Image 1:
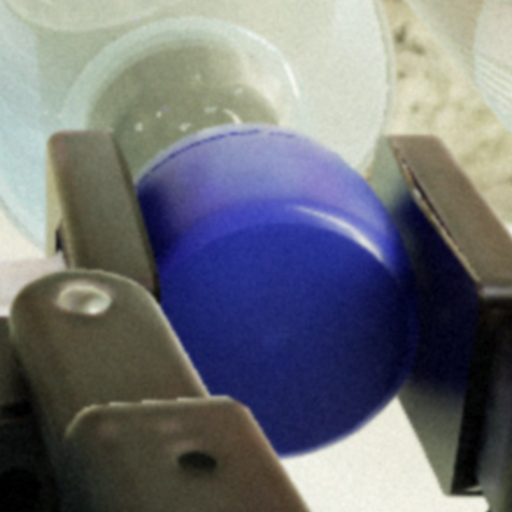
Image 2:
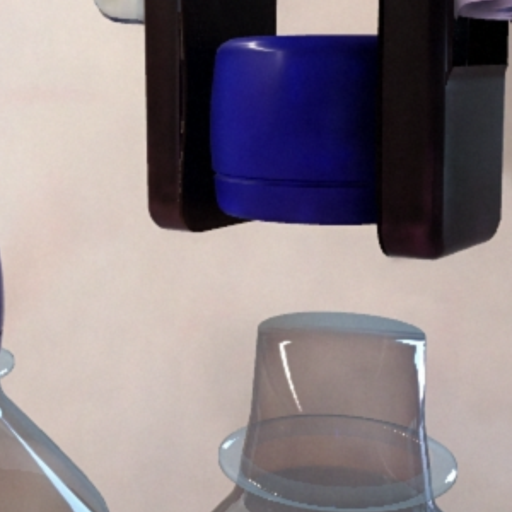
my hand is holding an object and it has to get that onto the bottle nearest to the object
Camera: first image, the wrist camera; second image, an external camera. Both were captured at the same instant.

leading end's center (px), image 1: [239, 241]
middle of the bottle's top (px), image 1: [205, 201]
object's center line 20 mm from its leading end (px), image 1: [271, 333]
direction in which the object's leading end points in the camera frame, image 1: [0.01, -0.41, 0.91]
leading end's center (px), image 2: [325, 210]
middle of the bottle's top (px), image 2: [340, 330]
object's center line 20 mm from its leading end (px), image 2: [330, 53]
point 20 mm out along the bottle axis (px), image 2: [347, 184]
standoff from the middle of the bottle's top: 16.7 mm
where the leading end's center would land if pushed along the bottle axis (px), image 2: [321, 333]
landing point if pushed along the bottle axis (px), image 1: [218, 177]
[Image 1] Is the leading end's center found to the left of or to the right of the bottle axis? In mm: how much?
right, 2.2 mm
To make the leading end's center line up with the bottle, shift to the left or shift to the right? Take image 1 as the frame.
left
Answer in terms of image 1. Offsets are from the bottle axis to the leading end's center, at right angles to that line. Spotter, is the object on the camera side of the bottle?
Yes
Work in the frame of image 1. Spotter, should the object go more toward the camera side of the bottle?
No
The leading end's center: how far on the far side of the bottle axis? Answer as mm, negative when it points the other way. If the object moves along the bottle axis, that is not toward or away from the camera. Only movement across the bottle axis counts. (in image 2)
-2.1
